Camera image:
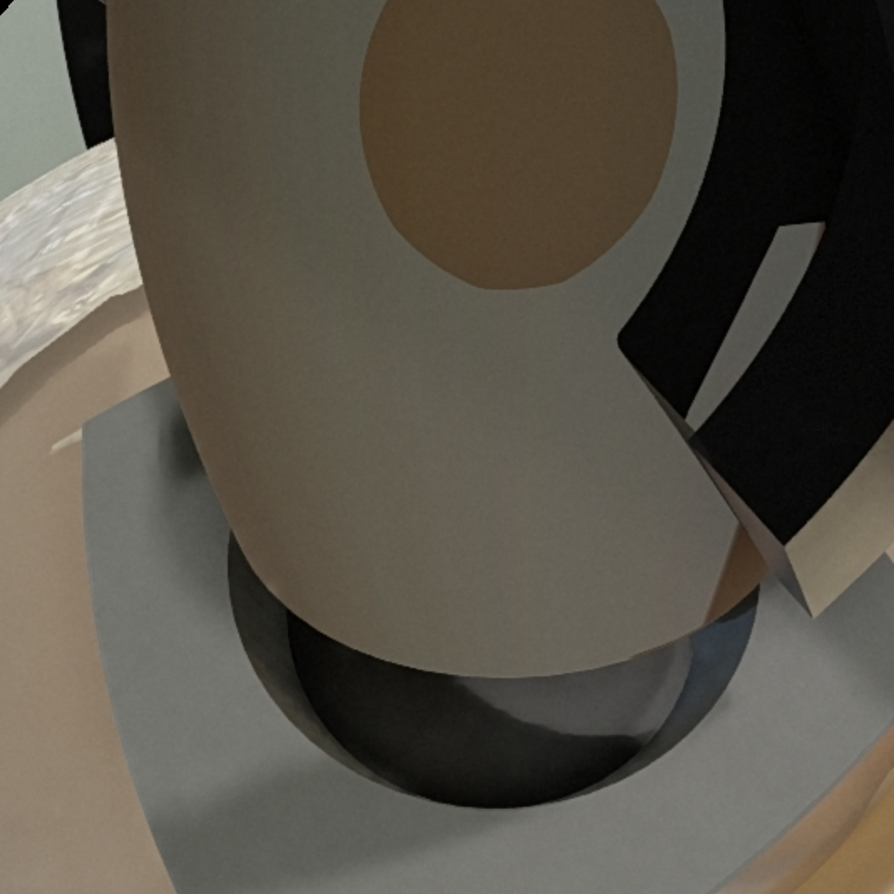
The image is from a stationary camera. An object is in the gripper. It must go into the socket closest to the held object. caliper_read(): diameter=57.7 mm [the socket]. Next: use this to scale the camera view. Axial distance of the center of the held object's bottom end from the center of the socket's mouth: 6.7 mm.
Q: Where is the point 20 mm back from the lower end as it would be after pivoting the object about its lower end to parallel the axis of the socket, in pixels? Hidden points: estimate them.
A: (536, 248)

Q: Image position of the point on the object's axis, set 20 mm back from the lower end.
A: (515, 224)

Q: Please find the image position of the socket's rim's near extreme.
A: (481, 808)

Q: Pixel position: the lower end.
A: (515, 423)

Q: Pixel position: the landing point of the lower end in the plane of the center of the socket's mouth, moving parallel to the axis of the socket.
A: (510, 463)

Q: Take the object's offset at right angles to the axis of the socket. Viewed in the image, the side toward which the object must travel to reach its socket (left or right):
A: Left

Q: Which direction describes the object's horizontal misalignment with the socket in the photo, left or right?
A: Right

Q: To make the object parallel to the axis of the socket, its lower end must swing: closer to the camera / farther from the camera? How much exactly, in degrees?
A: 13.4 degrees farther

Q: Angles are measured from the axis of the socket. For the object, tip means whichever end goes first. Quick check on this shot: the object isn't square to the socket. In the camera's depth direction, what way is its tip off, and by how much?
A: Toward the camera, 13.4°

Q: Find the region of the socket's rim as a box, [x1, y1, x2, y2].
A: [227, 329, 759, 808]

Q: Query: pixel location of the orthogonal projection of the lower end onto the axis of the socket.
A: (499, 474)

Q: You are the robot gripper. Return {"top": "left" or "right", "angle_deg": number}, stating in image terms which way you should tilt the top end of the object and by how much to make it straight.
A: {"top": "right", "angle_deg": 5.5}

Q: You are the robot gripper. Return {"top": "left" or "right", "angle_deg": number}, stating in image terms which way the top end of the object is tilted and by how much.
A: {"top": "left", "angle_deg": 5.5}

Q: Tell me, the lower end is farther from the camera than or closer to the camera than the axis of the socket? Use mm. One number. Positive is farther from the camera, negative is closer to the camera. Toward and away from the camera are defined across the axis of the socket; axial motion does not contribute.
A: 6

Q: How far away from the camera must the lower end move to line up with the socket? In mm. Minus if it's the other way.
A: -6
